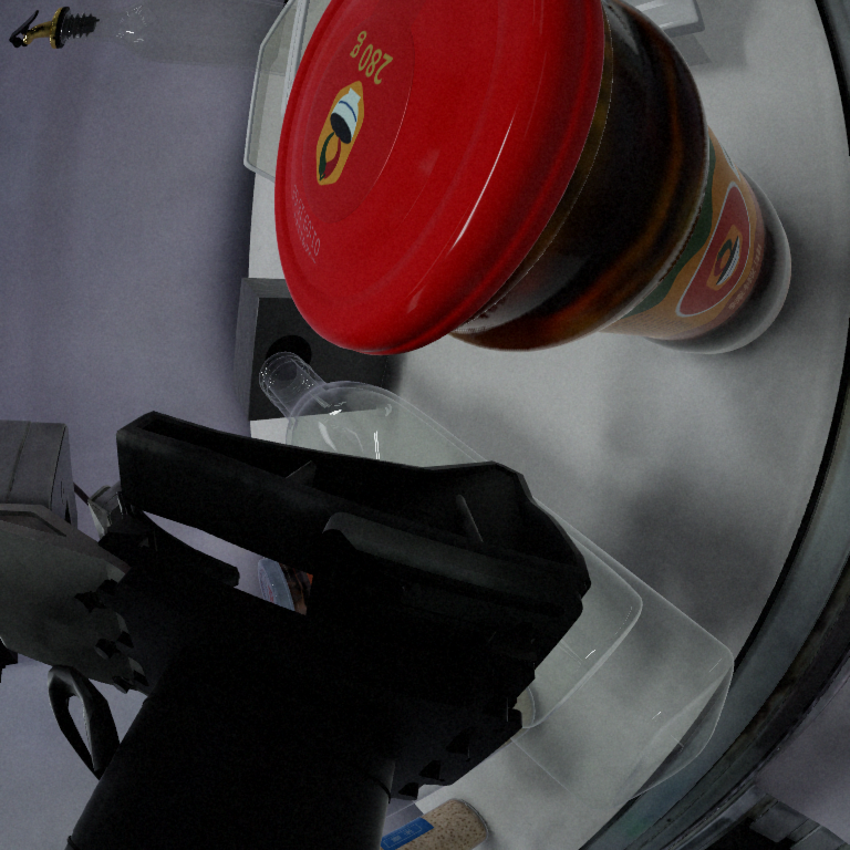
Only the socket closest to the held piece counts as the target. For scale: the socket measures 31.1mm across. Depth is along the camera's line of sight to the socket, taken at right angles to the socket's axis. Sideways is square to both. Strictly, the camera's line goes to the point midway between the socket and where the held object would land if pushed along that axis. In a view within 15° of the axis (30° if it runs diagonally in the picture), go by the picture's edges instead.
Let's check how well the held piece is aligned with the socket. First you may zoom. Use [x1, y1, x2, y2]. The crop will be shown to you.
[180, 290, 400, 510]
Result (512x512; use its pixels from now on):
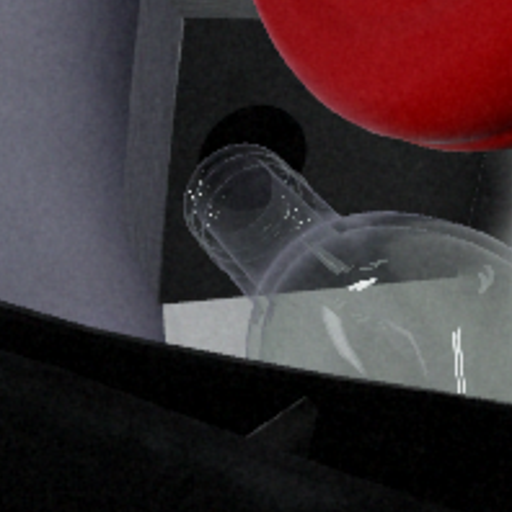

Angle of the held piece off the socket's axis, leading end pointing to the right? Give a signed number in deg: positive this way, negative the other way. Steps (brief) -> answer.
Leading end at (233,193)
50 mm back along its center line: (322,287)
If it were straight, that would be at (300,290)
The difference has a component of 20.1 px to the right
At about 4.5 px/mm, that's 20.1 / 4.5 = 4.5 mm
Its back end leans asin(4.5 / 50) = 5° that way, so its leading end points to the left
Answer: -5

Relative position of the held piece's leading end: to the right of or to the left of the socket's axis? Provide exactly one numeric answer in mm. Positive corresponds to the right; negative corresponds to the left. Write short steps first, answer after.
Leading end at (233,193), socket at (253,158)
Gap along the axis ≈ 10.9 mm
Pushed straight in, it lands at (221,176)
Its miss has a component of 35.7 px to the left
Scale that way ≈ 3.72 px/mm
Offset = 35.7 / 3.72 = 9.6 mm
Answer: -9.6

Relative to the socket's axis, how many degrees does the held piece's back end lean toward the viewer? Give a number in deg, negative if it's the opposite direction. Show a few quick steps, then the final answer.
Leading end at (233,193)
50 mm back along its center line: (322,287)
If it were straight, that would be at (300,290)
The difference has a component of 11.4 px away from the viewer
At about 3.53 px/mm, that's 11.4 / 3.53 = 3.2 mm
Its back end leans asin(3.2 / 50) = 4° that way, so its leading end points toward the viewer
Answer: -4
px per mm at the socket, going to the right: 3.7
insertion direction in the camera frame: [-0.55, -0.52, 0.65]
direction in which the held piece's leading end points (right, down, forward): [-0.64, -0.50, 0.58]
